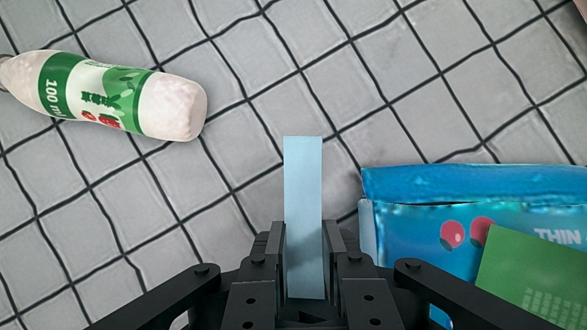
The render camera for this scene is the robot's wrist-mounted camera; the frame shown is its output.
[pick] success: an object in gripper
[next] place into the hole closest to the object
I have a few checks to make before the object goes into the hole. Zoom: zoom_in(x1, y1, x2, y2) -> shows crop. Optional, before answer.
zoom_in(190, 150, 370, 330)
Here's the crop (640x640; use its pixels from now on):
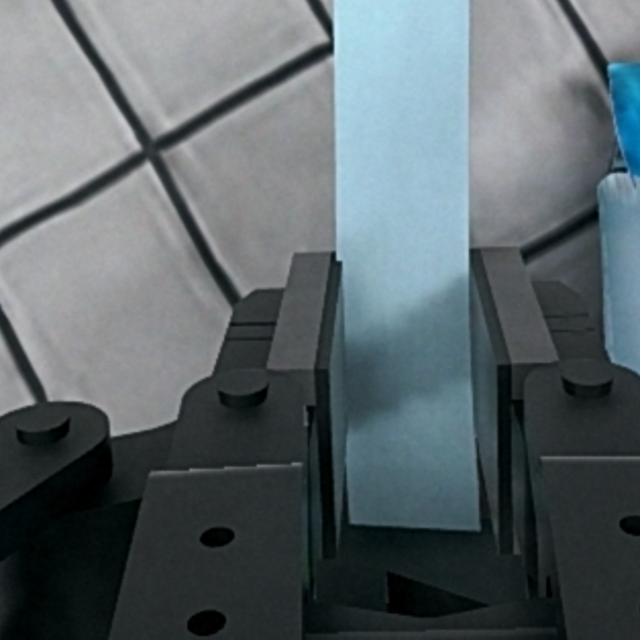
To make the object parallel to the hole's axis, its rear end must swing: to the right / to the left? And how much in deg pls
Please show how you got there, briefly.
Leading end at (416, 494)
50 mm back along its center line: (409, 144)
If it were straight, that would be at (402, 142)
The difference has a component of 6.3 px to the right
At about 7.71 px/mm, that's 6.3 / 7.71 = 0.8 mm
Its rear end leans asin(0.8 / 50) = 1° that way, so its leading end points to the left
=> 1 deg left
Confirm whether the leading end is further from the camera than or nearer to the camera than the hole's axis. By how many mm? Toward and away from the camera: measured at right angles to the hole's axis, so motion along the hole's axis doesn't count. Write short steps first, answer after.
Leading end at (416, 494), hole at (416, 486)
Gap along the axis ≈ 1.4 mm
Pushed straight in, it lands at (417, 503)
Its miss has a component of 17.0 px nearer to the camera
Scale that way ≈ 3.97 px/mm
Offset = 17.0 / 3.97 = 4.3 mm
=> 4.3 mm nearer
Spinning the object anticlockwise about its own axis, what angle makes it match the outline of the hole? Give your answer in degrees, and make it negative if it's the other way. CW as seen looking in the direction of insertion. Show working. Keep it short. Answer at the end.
Across its leading end, its midline runs from (352, 490) to (481, 497)
Matched to the hole, that would run from (352, 494) to (481, 493)
So it's rolled about 6° clockwise
=> +6
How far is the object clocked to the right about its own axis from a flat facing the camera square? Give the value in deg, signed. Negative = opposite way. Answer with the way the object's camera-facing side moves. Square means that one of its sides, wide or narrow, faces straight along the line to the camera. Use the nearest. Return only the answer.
-6
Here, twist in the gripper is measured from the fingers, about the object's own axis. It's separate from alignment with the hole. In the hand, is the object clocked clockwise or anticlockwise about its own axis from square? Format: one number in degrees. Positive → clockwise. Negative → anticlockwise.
+7
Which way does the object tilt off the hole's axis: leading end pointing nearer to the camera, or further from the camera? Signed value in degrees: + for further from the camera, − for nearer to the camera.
+1
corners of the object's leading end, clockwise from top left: (359, 461), (483, 466), (478, 530), (343, 523)
